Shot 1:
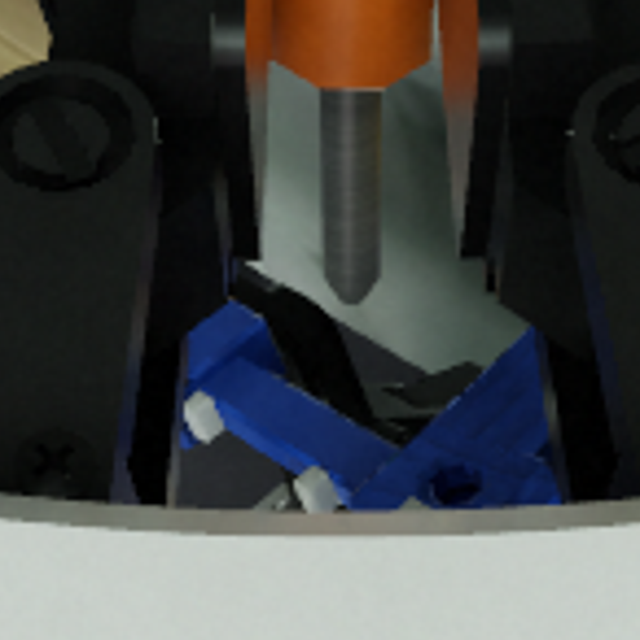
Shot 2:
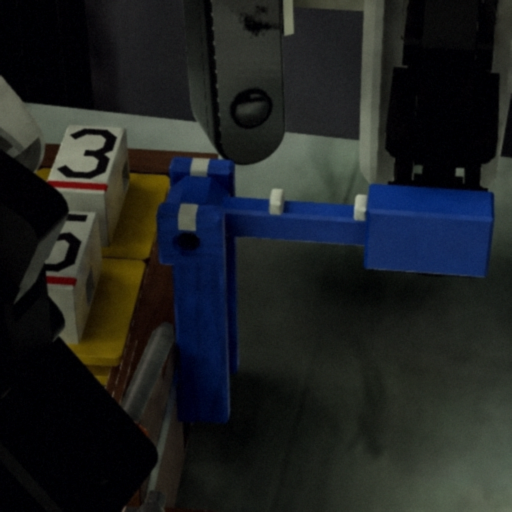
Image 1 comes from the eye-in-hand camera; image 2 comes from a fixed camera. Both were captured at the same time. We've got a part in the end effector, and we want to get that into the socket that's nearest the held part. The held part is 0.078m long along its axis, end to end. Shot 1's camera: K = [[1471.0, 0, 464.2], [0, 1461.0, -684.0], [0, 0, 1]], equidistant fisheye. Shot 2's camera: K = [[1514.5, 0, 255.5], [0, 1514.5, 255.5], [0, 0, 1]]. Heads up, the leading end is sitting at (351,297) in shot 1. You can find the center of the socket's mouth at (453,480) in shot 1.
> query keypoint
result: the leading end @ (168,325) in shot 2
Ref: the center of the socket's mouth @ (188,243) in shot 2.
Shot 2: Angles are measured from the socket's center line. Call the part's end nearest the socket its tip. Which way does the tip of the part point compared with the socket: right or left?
Right

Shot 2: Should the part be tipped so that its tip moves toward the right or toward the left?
Its tip should move toward the left.
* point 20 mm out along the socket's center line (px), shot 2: (176,288)

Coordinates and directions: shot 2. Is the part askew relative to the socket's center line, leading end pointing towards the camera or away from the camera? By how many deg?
towards, 11.5°

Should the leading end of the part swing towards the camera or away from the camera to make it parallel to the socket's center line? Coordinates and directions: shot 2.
away
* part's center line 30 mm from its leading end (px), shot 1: (350,91)

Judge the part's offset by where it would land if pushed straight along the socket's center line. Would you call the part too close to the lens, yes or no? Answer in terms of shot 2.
Yes

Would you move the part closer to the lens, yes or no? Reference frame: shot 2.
No
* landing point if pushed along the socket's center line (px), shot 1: (430,493)
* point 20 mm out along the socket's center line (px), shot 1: (416,387)
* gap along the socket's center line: 39.0 mm
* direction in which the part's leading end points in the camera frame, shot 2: [0.29, -0.72, 0.63]
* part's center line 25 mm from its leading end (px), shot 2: (136,398)
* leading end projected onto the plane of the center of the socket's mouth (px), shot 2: (190,235)
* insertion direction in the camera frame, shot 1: [0.20, 0.97, 0.14]

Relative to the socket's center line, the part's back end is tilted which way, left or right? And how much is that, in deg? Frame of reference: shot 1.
right, 13.2°

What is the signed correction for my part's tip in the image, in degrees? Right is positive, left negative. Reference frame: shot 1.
13.2°
